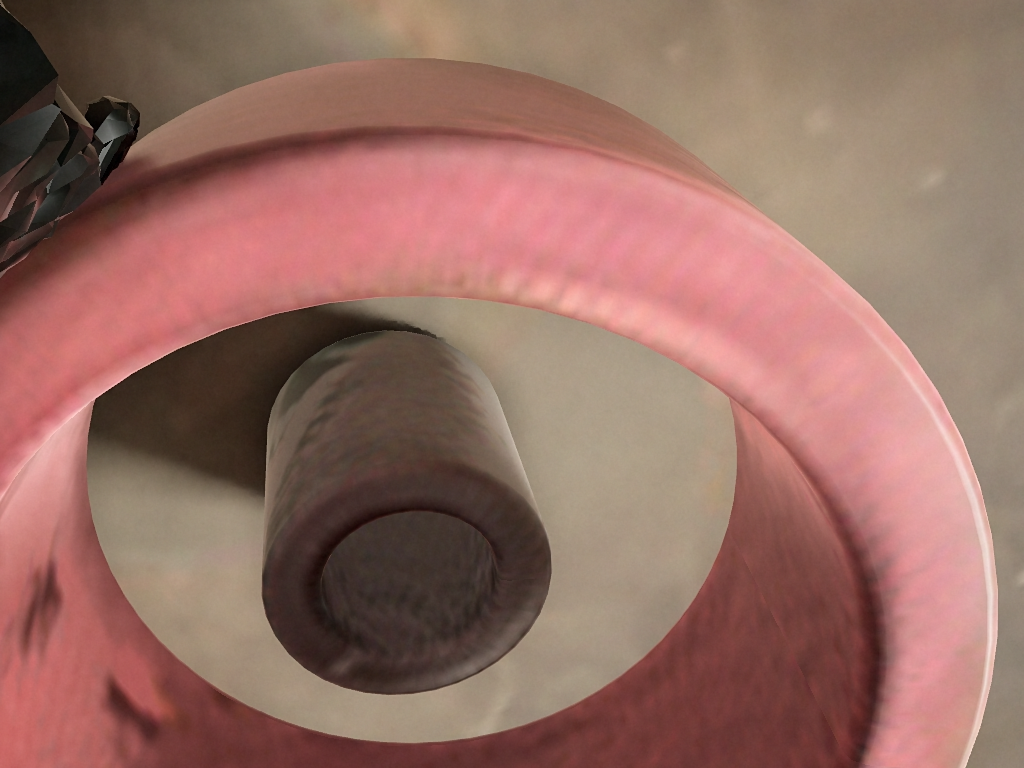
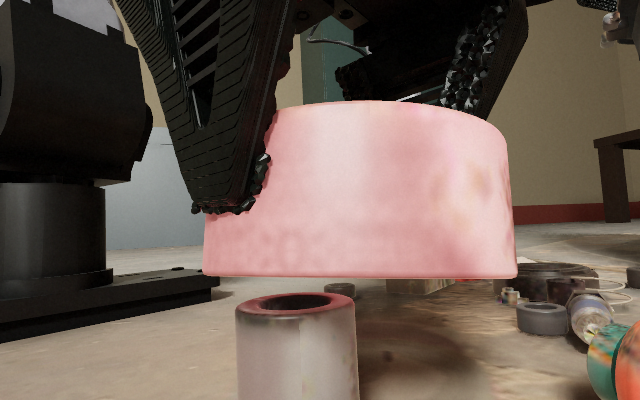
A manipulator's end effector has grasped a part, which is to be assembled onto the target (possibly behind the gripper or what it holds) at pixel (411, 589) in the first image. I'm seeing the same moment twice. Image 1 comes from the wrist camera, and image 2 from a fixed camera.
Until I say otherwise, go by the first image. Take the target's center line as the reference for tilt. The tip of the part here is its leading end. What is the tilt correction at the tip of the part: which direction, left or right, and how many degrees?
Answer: Left, 6°
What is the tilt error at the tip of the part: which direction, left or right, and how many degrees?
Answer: Right, 6°
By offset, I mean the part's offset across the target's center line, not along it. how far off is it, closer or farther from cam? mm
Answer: closer, 14 mm
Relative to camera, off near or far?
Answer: Near
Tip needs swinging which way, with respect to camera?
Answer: Toward the camera.
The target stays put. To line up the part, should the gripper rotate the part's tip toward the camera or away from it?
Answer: Rotate the tip 5° toward the camera.
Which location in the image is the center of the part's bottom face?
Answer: (420,489)
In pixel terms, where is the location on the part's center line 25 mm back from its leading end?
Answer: (420,689)
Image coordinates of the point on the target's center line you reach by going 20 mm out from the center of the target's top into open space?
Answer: (437,752)
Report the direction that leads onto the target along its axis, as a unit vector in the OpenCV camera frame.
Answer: [-0.18, -0.46, 0.87]
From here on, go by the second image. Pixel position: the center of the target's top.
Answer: (295,301)
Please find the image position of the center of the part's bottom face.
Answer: (354,276)
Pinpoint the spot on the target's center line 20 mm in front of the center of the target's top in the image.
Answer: (291,216)
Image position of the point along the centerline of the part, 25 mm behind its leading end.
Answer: (353,175)
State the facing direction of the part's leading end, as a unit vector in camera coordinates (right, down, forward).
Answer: [-0.01, 0.98, -0.19]
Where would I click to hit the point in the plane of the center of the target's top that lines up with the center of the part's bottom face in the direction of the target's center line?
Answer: (355,297)
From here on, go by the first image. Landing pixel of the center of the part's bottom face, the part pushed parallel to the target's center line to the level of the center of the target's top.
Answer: (414,459)
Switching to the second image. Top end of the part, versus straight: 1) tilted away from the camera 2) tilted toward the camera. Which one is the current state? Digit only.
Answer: 1
